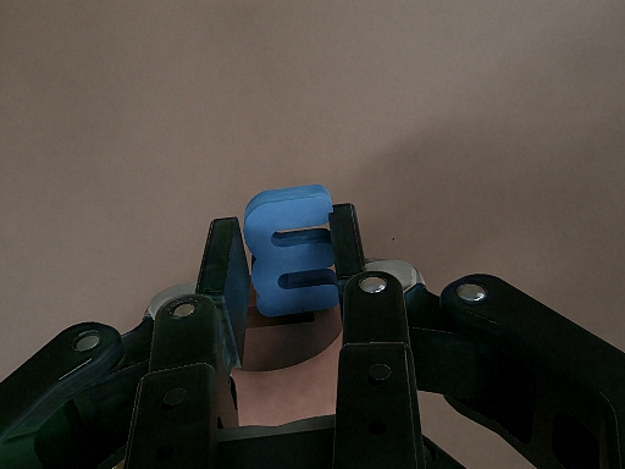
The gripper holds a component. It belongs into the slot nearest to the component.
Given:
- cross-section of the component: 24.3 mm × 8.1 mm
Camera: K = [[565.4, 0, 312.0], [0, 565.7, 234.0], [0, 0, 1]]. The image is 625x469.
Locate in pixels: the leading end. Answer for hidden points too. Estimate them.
[299, 305]
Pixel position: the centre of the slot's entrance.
[269, 315]
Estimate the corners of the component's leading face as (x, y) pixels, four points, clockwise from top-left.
[262, 301], [334, 292], [337, 309], [262, 318]
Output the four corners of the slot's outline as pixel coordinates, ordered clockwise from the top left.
[226, 309], [312, 300], [314, 321], [223, 330]
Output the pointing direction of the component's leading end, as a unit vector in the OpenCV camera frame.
[0.09, 0.86, 0.51]
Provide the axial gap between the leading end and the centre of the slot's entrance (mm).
1 mm
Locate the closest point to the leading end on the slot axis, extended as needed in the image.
[268, 313]
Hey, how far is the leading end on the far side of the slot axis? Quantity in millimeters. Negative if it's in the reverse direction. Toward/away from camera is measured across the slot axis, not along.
+1
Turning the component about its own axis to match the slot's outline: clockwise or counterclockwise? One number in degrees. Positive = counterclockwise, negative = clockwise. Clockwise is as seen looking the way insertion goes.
-1
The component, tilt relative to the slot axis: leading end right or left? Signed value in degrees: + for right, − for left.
0
